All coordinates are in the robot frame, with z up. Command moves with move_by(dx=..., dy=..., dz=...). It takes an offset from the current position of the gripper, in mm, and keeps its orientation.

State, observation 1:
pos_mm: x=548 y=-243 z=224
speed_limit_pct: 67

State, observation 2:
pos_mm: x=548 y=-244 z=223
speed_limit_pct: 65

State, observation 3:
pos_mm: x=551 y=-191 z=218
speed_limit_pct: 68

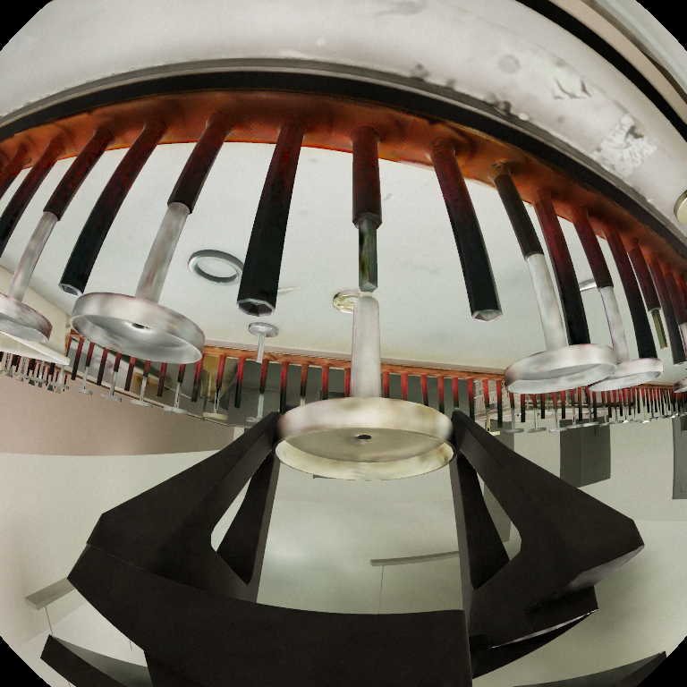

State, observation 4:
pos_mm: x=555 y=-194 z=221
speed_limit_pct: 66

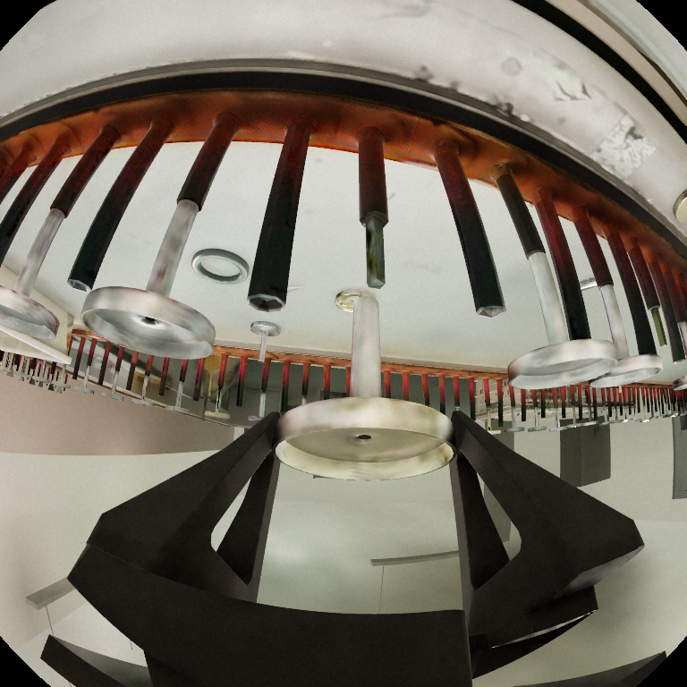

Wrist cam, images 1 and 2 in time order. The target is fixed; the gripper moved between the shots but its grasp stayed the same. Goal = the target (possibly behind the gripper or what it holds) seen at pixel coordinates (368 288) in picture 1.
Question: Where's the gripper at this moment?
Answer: x=555 y=-194 z=221

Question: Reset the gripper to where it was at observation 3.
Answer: move_by(dx=-4, dy=3, dz=-3)

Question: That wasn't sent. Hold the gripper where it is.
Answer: move_by(dx=0, dy=0, dz=0)

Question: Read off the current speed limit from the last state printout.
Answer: 66%
